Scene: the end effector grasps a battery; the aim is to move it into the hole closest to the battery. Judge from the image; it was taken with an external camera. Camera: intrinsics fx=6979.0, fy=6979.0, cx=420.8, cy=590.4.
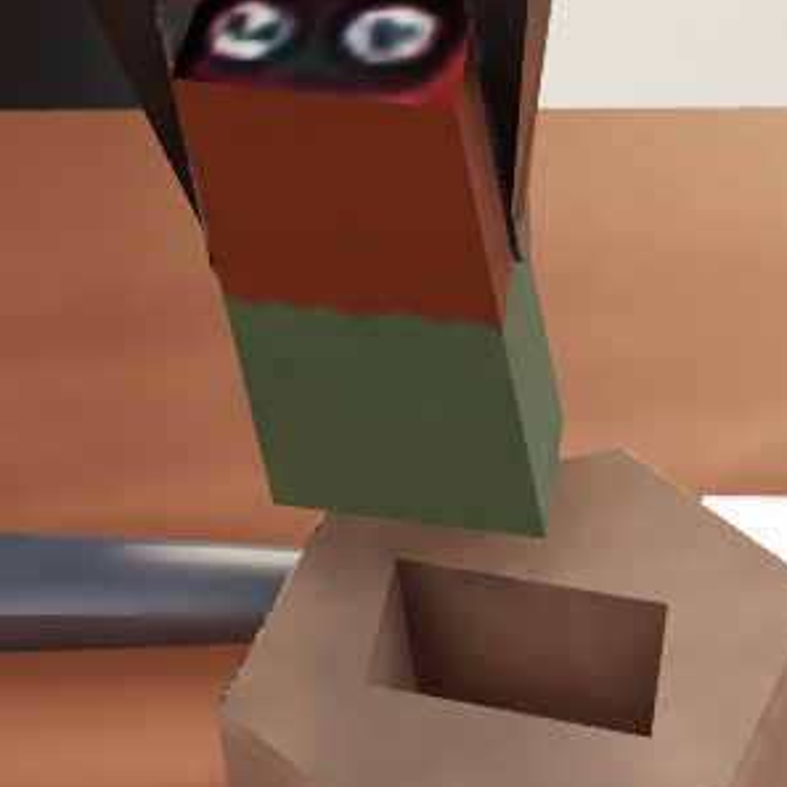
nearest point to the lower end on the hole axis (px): [509, 565]

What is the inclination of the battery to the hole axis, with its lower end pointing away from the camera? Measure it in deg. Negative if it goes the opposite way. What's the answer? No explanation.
-2.5

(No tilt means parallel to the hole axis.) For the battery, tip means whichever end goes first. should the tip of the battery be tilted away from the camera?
yes

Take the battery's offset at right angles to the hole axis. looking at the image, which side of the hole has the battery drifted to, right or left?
left

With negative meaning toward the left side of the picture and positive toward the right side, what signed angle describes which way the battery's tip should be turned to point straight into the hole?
-3.1°

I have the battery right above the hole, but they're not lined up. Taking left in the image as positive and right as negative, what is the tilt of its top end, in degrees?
3.1°
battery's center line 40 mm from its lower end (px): [344, 109]
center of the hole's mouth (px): [521, 646]
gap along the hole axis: 10 mm

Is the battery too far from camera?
Yes
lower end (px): [423, 464]
